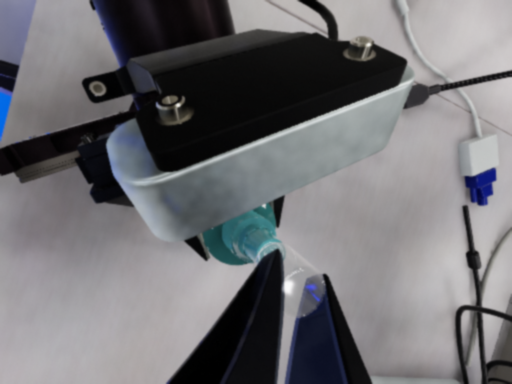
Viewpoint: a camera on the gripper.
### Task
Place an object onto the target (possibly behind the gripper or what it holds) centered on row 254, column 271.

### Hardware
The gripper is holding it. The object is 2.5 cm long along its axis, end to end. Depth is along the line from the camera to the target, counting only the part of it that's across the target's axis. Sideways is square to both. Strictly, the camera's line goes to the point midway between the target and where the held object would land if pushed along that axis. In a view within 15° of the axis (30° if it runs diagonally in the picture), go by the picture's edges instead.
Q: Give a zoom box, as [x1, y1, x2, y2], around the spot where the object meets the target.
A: [220, 210, 320, 310]
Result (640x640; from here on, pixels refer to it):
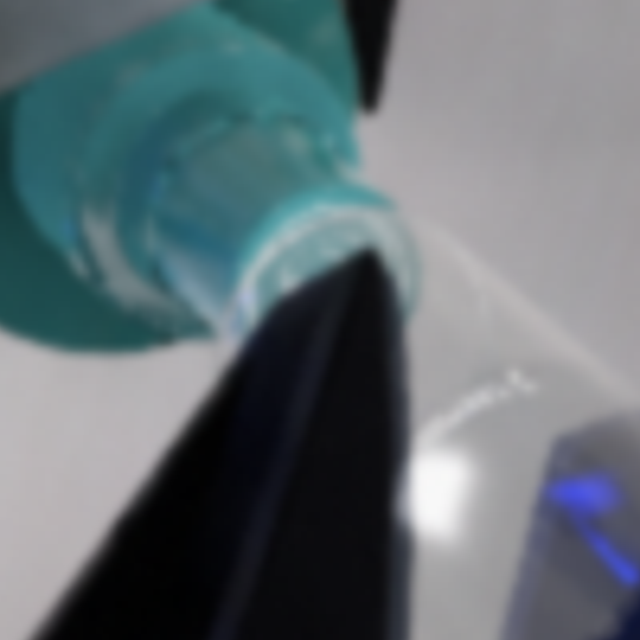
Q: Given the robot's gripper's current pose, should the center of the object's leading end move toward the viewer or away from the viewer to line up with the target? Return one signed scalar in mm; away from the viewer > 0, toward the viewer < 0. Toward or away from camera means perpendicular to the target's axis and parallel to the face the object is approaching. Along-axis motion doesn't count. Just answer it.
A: -3.8
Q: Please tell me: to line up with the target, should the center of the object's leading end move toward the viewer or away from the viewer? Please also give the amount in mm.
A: 3.8 mm toward
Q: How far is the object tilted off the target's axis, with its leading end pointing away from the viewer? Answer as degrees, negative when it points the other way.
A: 0
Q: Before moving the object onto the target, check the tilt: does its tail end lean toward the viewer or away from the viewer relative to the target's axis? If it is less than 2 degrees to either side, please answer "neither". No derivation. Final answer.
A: neither
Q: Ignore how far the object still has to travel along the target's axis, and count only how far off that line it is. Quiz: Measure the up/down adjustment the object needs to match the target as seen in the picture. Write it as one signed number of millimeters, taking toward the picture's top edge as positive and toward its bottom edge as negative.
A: +2.1 mm
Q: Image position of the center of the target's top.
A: (330, 287)
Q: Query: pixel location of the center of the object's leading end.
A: (355, 352)
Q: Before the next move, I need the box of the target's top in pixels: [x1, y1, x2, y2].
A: [230, 185, 426, 388]
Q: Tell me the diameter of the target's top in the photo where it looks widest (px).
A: 213
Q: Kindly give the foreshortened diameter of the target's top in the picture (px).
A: 185
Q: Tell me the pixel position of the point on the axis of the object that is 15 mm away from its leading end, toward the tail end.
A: (447, 448)
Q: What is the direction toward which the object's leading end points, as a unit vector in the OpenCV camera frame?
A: [-0.30, -0.13, 0.94]
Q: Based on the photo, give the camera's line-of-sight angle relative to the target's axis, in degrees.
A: 30
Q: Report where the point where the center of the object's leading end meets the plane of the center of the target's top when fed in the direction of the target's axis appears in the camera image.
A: (346, 343)
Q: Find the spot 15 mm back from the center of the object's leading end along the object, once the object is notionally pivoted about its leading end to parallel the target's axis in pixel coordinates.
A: (452, 445)
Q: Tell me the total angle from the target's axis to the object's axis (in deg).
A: 1
